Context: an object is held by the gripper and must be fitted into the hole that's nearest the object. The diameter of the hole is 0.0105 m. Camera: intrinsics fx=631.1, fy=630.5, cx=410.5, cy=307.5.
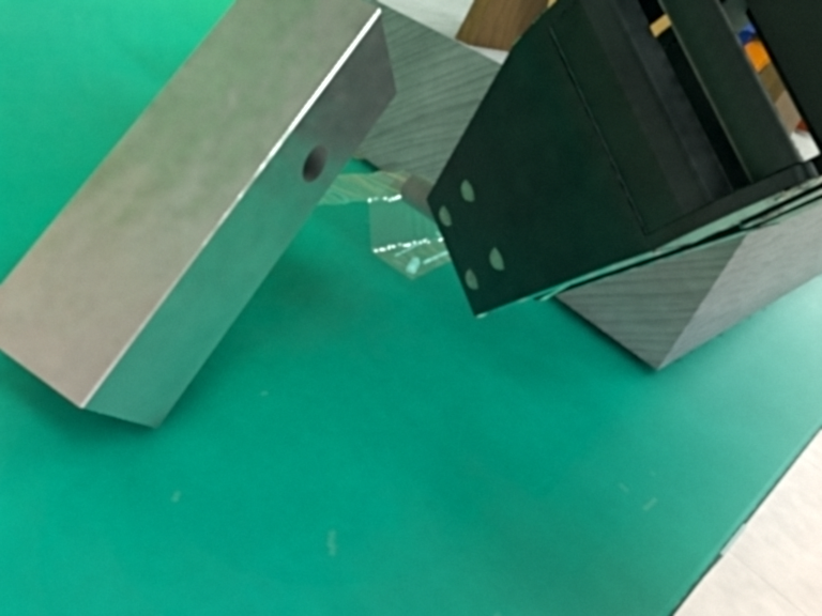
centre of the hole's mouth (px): (315, 163)
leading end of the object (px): (412, 188)
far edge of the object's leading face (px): (421, 194)
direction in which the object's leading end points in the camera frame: [-0.62, -0.52, 0.59]
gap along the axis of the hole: 26.8 mm
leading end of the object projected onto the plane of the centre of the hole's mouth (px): (324, 144)
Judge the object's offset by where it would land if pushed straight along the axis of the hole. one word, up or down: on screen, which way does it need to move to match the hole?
down
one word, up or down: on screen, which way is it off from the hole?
up
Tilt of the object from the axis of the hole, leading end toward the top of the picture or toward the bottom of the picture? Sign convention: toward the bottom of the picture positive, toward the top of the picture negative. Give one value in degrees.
-5
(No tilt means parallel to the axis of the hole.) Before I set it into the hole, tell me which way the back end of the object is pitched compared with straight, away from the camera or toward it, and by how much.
Toward the camera by 23°
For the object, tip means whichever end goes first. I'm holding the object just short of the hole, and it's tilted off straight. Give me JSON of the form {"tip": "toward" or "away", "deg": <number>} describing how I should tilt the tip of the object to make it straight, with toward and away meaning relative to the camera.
{"tip": "toward", "deg": 23}
